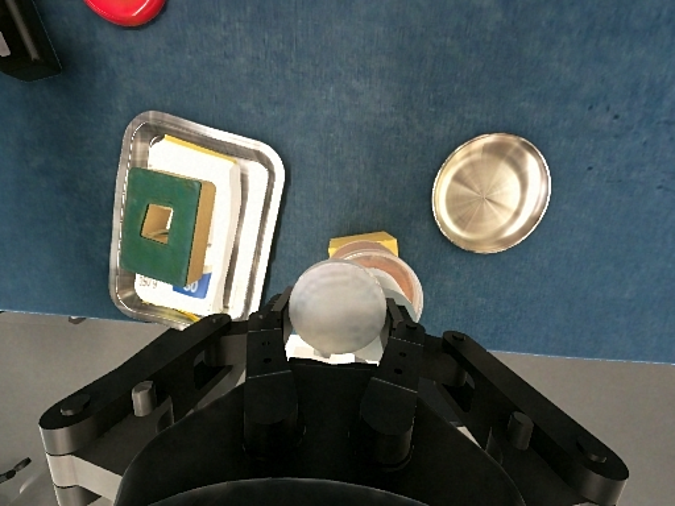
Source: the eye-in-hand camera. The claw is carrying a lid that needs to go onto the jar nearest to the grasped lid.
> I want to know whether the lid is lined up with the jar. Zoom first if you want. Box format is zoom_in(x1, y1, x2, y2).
zoom_in(170, 200, 440, 470)
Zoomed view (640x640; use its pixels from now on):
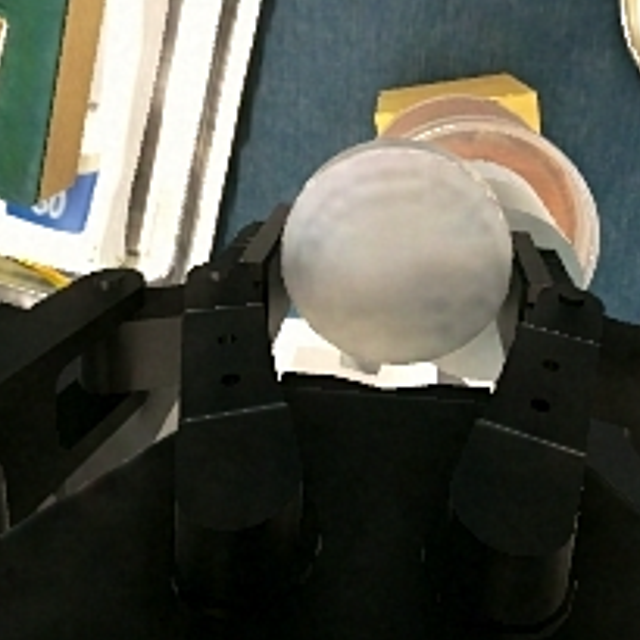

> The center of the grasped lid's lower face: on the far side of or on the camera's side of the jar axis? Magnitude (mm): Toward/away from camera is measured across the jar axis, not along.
20.2 mm to the camera's side

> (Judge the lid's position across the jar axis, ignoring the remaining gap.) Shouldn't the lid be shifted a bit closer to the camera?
No
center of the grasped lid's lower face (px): (397, 243)
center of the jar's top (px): (490, 297)
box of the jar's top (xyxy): [394, 206, 585, 382]
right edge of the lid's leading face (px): (505, 226)
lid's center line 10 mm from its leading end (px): (396, 261)
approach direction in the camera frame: [0.00, -0.21, 0.98]
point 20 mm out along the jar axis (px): (504, 342)
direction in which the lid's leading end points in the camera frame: [0.03, -0.20, 0.98]
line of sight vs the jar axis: 30°
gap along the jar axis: 4.4 mm
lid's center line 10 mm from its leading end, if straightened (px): (397, 262)
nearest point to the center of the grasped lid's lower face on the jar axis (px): (493, 306)
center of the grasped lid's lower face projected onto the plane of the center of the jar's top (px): (397, 236)
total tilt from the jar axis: 2°
